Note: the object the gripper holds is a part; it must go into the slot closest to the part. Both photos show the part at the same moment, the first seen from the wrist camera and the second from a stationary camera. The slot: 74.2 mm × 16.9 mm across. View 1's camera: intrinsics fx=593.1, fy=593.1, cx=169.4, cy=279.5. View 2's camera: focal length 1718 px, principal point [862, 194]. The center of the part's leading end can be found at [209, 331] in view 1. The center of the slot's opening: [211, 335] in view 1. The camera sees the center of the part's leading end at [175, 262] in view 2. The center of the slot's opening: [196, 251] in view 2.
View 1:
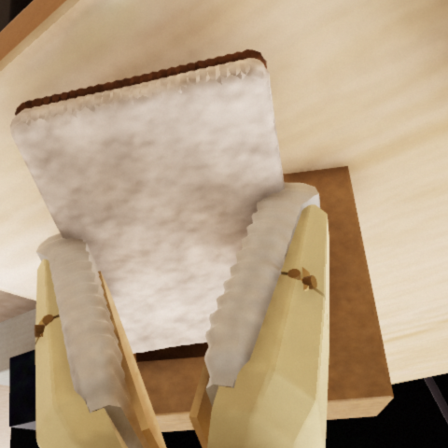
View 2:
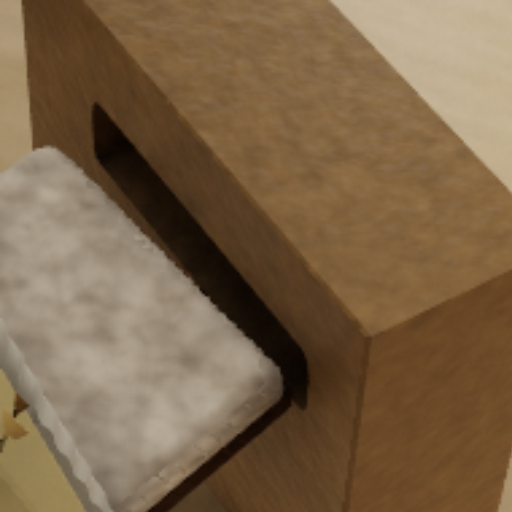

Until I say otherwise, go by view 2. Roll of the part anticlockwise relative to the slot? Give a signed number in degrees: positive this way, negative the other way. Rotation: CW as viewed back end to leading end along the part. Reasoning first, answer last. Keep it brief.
Across its leading end, its midline runs from [66, 154] to [292, 378]
Matched to the slot, that would run from [64, 152] to [293, 380]
So it's rolled about 1° anticlockwise
Answer: 1
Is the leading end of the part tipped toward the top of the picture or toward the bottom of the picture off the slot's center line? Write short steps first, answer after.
Leading end at [175, 262]
20 mm back along its center line: [83, 335]
If it were straight, that would be at [68, 306]
The difference has a component of 32.6 px toward the bottom of the picture
At about 5.68 px/mm, that's 32.6 / 5.68 = 5.7 mm
Its back end leans asin(5.7 / 20) = 17° that way, so its leading end points toward the top of the picture
Answer: up
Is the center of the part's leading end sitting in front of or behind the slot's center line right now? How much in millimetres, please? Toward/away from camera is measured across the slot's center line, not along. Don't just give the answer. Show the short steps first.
View 2: leading end at [175, 262], slot at [196, 251]
View 1: leading end at [209, 331], slot at [211, 335]
Let g be the gap along the axis, d the offset away from view 2's camera, and s the offset downward in view 2
s ≈ 0.3 mm
In view 2 it looks 4.0 mm out along the axis: 0.94 g + 0.34 d = 4.0
In view 1 it looks -0.3 mm across the axis (right is positive): 0.75 d - 0.67 s = -0.3
Solving: g = 4.3 mm, d = -0.1 mm
Answer: in front, 0.1 mm
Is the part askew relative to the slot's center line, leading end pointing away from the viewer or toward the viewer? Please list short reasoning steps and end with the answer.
If it were straight, the part would be seen about 71° from end-on
It's seen about 86° from end-on
Its back end leans 86 - 71 = 15° away from the viewer, so its leading end points toward the viewer
Answer: toward
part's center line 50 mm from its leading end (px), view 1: [179, 237]
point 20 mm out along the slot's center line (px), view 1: [206, 318]
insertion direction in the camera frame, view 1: [0.15, 0.38, 0.91]
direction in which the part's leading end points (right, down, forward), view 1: [0.24, 0.68, 0.69]
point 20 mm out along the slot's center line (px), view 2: [91, 294]
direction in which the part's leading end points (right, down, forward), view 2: [0.68, -0.64, 0.37]
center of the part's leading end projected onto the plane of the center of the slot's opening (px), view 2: [197, 253]
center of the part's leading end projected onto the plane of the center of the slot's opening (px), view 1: [210, 335]
